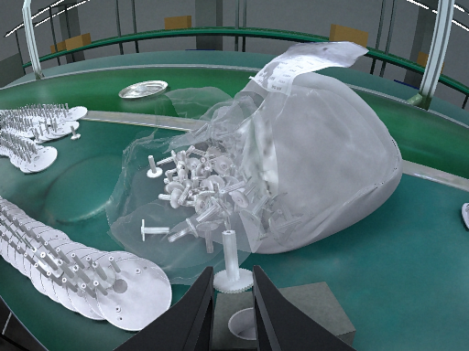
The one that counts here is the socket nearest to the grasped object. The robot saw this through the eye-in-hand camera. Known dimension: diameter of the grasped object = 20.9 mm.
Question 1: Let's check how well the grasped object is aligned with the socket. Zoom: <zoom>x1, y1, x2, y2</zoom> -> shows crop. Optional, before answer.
<zoom>170, 181, 340, 351</zoom>
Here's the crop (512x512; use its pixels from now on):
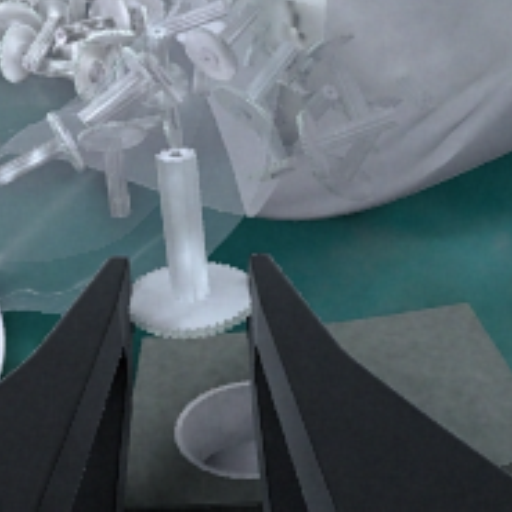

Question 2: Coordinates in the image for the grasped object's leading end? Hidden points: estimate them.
(191, 308)

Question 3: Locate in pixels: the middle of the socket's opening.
(251, 426)

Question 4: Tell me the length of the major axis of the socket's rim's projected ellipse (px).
141

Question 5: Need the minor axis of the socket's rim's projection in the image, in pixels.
89

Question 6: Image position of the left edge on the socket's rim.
(180, 432)

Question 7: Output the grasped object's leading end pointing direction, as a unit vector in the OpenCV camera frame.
[0.08, 0.99, 0.11]

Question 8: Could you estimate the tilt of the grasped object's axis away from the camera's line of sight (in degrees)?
56

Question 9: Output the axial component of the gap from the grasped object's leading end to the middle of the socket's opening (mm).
28.2

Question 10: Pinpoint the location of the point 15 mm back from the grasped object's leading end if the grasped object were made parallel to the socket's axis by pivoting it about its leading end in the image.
(183, 227)

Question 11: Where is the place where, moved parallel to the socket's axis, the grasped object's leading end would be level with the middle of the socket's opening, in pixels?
(205, 431)
